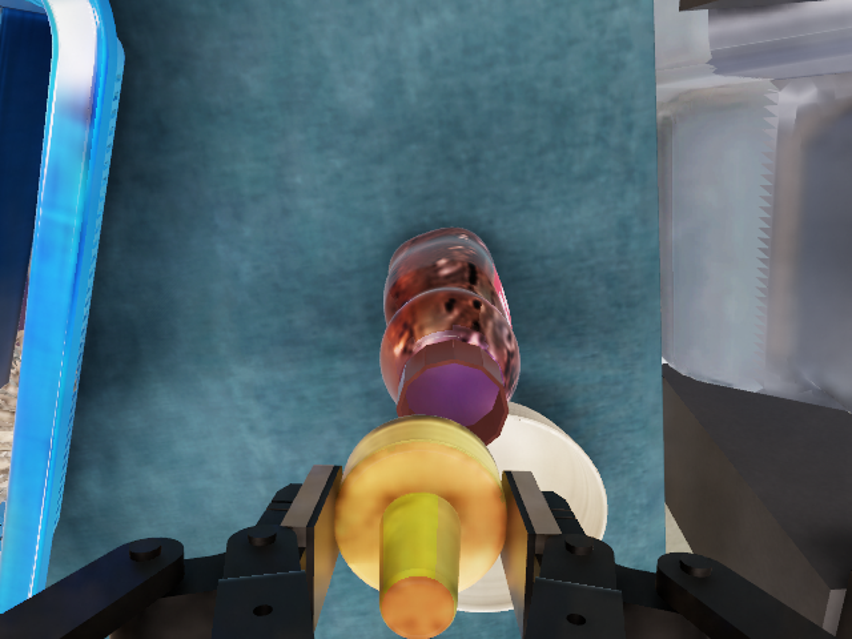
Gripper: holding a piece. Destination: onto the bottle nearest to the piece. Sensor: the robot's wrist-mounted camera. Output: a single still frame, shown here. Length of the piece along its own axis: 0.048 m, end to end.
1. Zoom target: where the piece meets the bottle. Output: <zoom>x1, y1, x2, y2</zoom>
<zoom>210, 239, 610, 639</zoom>
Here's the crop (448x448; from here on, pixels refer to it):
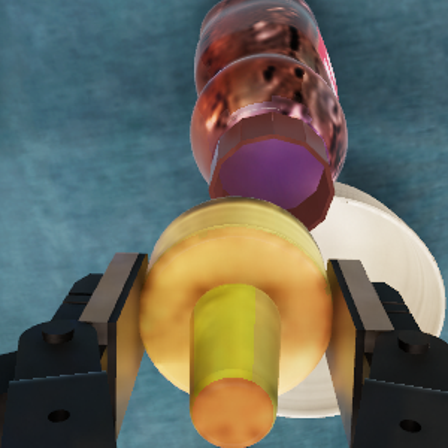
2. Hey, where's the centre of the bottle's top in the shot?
(271,191)
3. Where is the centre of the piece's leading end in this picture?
(236,276)
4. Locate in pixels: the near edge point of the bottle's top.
(271,134)
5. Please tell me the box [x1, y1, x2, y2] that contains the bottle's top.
[209, 134, 334, 244]
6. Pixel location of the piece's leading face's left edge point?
(149,278)
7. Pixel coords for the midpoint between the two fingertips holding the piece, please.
(236,308)
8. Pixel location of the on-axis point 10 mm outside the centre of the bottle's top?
(273,210)
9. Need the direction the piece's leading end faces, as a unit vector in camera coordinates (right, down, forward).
[0.01, -0.21, 0.98]
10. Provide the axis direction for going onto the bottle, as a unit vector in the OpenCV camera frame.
[0.01, -0.36, 0.93]
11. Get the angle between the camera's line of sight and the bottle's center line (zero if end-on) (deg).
30
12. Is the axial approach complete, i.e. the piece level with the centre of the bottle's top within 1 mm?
no
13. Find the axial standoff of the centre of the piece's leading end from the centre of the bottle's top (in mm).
35
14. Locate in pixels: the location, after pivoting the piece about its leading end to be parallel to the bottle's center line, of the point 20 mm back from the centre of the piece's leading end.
(235,336)
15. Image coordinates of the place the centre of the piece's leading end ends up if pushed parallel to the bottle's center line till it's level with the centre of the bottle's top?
(238,199)
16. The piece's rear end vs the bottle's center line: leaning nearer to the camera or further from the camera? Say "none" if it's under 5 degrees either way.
nearer
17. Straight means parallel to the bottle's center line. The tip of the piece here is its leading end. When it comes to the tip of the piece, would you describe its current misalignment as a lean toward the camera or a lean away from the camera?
Away
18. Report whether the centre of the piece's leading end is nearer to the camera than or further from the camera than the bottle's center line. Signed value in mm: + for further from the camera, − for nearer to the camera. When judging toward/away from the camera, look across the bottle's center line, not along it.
2
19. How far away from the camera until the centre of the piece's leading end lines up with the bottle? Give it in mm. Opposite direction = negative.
-2
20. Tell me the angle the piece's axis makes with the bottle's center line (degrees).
9
